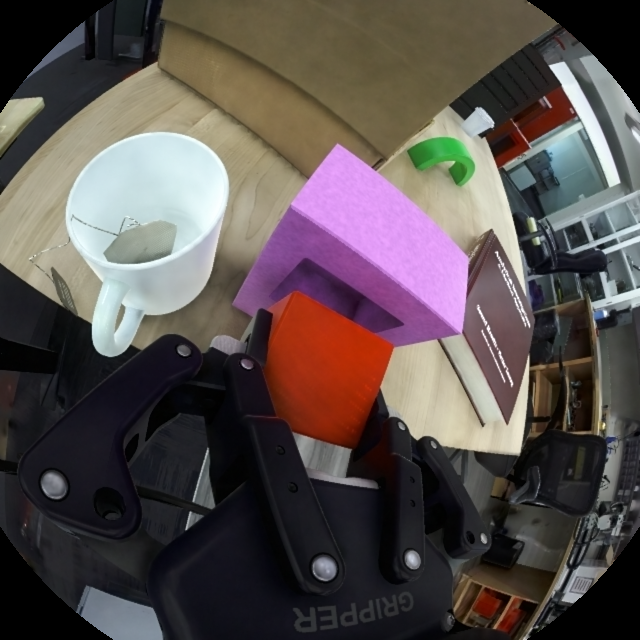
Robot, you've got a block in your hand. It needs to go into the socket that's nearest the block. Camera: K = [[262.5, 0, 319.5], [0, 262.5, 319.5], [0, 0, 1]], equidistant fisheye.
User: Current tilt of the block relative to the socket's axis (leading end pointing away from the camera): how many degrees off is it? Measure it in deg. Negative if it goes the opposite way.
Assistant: -7

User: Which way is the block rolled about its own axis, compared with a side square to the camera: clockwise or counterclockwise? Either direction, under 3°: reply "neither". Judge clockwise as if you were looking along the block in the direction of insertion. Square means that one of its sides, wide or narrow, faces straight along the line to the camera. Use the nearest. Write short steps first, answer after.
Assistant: Across its leading end, its midline runs from (278, 299) to (364, 345)
Square to the camera, that would run from (276, 304) to (372, 343)
So it's rolled about 21° clockwise
So: clockwise

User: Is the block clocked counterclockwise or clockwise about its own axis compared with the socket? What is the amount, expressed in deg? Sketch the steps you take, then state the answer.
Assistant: Across its leading end, its midline runs from (278, 299) to (364, 345)
Matched to the socket, that would run from (278, 299) to (364, 345)
So it's rolled about 0°
So: 0°

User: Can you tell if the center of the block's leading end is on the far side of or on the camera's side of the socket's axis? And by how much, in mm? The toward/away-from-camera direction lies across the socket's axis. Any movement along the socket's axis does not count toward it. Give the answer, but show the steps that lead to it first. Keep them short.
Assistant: Leading end at (324, 324), socket at (329, 308)
Gap along the axis ≈ 7.4 mm
Pushed straight in, it lands at (329, 311)
Its miss has a component of 2.3 px away from the camera
Scale that way ≈ 0.86 px/mm
Offset = 2.3 / 0.86 = 2.7 mm
So: 2.7 mm to the far side
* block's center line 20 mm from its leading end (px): (309, 361)
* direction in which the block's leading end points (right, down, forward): [0.37, -0.89, 0.27]
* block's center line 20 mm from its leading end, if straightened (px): (309, 360)
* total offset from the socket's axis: 2.7 mm
